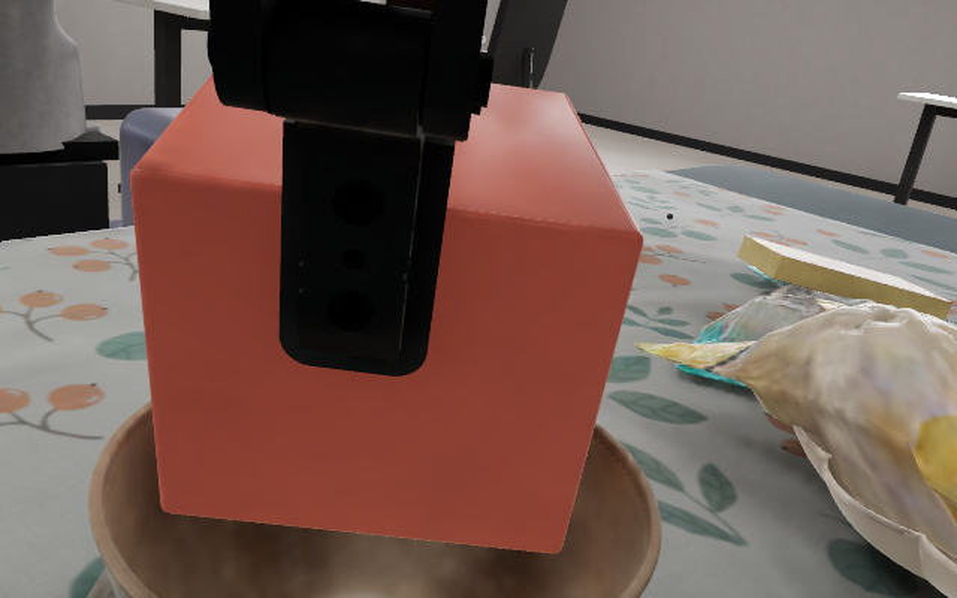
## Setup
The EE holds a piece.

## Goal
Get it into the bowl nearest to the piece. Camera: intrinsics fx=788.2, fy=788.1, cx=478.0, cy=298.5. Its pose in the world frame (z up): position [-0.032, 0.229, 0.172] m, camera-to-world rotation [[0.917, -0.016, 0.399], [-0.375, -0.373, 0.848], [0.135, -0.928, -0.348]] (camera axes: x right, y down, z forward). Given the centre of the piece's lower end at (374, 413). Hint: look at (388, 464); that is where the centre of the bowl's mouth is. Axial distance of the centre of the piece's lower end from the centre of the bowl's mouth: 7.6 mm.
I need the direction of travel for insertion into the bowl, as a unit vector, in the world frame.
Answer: [0.00, 0.00, -1.00]

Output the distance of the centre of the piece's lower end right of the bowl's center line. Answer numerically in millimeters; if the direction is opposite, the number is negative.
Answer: -4.4

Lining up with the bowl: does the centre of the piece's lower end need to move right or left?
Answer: right

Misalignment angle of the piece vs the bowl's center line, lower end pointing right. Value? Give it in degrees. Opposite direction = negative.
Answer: 1

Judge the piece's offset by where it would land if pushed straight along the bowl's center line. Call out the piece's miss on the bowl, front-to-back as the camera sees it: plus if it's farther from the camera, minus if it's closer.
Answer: +8.3 mm

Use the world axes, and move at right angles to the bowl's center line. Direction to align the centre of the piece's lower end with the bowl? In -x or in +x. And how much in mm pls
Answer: +x, 1.4 mm

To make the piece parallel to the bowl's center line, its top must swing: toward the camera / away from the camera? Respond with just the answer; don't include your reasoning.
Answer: away

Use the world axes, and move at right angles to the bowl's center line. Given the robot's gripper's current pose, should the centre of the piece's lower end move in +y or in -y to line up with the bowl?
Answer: -y

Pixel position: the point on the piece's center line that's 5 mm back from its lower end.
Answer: (375, 395)

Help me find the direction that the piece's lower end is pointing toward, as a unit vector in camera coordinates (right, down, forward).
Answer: [-0.13, 0.85, 0.50]

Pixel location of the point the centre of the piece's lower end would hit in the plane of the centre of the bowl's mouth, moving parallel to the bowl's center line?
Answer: (371, 442)
